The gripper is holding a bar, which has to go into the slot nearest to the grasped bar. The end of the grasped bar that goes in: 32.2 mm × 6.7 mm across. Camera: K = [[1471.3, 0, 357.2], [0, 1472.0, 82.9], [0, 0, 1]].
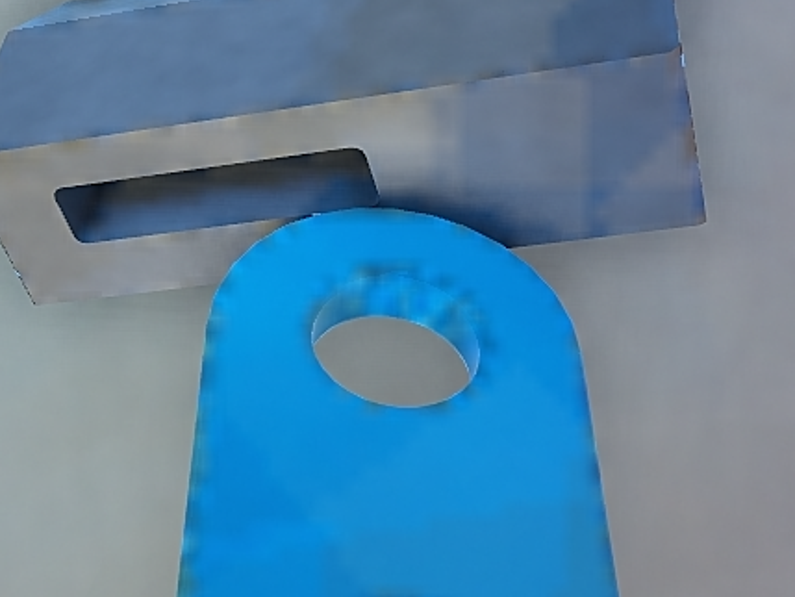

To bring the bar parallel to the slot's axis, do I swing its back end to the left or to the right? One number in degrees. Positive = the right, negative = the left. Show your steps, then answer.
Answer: Leading end at [389, 228]
30 mm back along its center line: [395, 474]
If it were straight, that would be at [364, 472]
The difference has a component of 30.1 px to the right
At about 11.78 px/mm, that's 30.1 / 11.78 = 2.6 mm
Its back end leans asin(2.6 / 30) = 5° that way, so its leading end points to the left
=> -5

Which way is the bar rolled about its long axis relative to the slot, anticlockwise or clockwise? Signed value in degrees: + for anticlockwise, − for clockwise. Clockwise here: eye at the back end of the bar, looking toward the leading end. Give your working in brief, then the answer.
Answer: Across its leading end, its midline runs from [321, 222] to [457, 234]
Matched to the slot, that would run from [323, 240] to [456, 215]
So it's rolled about 21° clockwise
=> -21

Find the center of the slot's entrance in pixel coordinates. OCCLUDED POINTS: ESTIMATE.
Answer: [214, 197]

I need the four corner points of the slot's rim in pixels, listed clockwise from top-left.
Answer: [50, 189], [362, 145], [382, 205], [77, 244]

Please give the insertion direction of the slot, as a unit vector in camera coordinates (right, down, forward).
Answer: [0.09, -0.61, 0.78]

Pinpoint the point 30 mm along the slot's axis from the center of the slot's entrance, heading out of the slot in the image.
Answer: [157, 431]

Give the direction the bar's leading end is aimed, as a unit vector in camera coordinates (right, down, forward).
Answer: [0.00, -0.62, 0.79]

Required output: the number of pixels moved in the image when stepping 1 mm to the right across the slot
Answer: 9.8

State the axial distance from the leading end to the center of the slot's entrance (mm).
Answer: 2.0

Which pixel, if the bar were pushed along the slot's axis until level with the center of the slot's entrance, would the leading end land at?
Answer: [391, 214]

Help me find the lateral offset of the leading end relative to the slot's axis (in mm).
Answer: 18.1
